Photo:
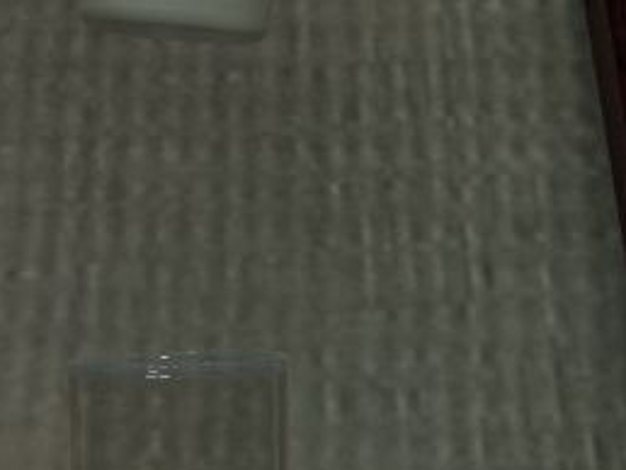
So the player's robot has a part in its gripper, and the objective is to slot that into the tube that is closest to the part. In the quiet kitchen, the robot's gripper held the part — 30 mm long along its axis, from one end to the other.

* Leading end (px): (172, 34)
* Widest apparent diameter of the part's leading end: 190 px
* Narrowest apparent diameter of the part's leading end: 16 px
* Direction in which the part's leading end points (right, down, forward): [-0.10, 0.96, 0.25]
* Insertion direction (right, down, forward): [0.03, 0.98, 0.20]
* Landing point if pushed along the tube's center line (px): (178, 357)

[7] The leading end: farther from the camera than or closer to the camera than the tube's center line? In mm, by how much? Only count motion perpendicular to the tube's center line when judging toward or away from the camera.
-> Can't tell exactly from this view: probably between 11.0 mm closer and 3.0 mm farther. I'd look again from closer, or from another side.

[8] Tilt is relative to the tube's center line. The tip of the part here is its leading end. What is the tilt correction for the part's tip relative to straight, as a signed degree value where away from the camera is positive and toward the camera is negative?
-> -2.7°

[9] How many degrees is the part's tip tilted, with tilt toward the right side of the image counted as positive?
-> -7.4°

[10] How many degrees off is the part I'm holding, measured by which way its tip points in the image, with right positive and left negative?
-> -7.4°
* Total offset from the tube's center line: 0.1 mm
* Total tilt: 7.8°
